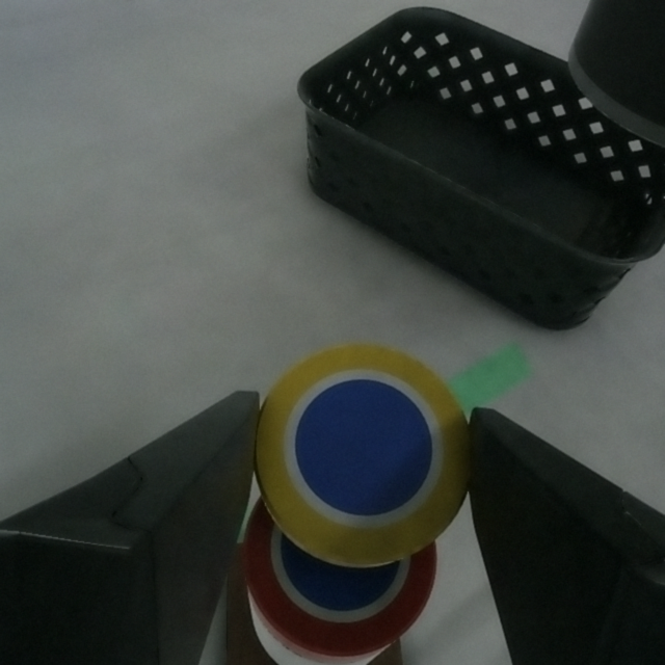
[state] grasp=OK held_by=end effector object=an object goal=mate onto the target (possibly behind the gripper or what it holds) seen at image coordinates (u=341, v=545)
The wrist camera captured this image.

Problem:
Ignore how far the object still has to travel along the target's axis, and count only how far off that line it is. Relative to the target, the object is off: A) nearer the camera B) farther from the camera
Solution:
B

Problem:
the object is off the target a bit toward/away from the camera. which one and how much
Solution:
away, 13.3 mm

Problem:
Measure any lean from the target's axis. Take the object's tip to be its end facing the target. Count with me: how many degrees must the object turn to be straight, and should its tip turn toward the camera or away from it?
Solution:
11 degrees, toward the camera.
